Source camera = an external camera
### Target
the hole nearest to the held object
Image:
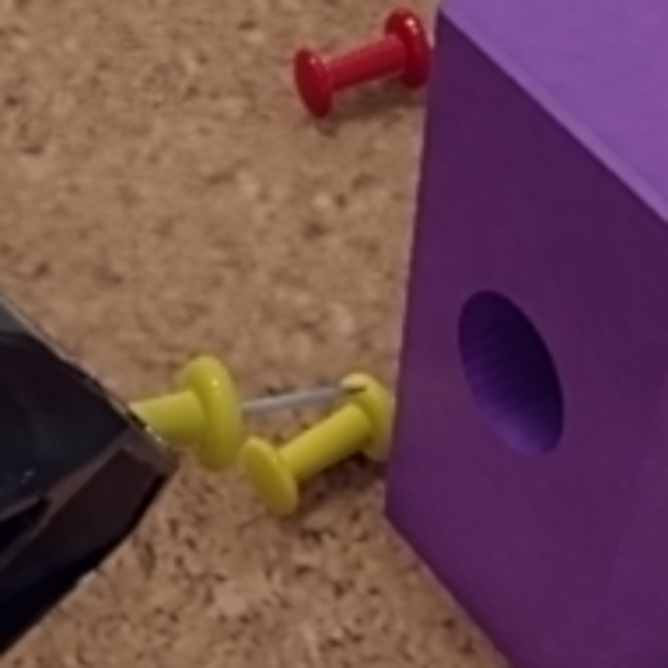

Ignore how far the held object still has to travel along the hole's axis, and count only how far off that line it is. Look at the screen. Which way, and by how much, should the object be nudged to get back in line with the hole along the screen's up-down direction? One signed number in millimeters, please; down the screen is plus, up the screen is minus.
+3.3 mm

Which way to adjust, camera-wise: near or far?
Near.

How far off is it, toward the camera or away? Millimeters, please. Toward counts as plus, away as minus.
-3.6 mm

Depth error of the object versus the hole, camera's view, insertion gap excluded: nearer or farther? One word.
farther

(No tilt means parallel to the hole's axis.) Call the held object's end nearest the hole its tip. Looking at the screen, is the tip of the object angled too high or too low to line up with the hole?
Too low

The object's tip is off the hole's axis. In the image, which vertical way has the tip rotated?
Down
